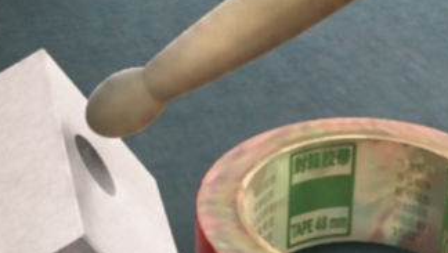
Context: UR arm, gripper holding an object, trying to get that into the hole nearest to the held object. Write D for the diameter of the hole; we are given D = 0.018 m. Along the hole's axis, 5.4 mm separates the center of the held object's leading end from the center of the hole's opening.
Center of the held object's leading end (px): (91, 125)
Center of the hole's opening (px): (95, 165)
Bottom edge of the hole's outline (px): (114, 196)
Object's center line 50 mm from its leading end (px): (250, 24)
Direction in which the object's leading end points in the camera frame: [-0.82, 0.48, 0.33]
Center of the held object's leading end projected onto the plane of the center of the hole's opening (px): (72, 136)
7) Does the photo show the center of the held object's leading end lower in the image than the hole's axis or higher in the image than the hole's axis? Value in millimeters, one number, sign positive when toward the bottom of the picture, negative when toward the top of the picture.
-8.9
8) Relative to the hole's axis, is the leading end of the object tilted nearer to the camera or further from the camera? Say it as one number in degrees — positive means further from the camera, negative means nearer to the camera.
+20
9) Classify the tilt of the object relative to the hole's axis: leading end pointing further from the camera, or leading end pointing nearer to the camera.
Further
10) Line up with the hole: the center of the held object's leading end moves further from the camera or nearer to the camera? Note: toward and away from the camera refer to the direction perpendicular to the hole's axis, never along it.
Further
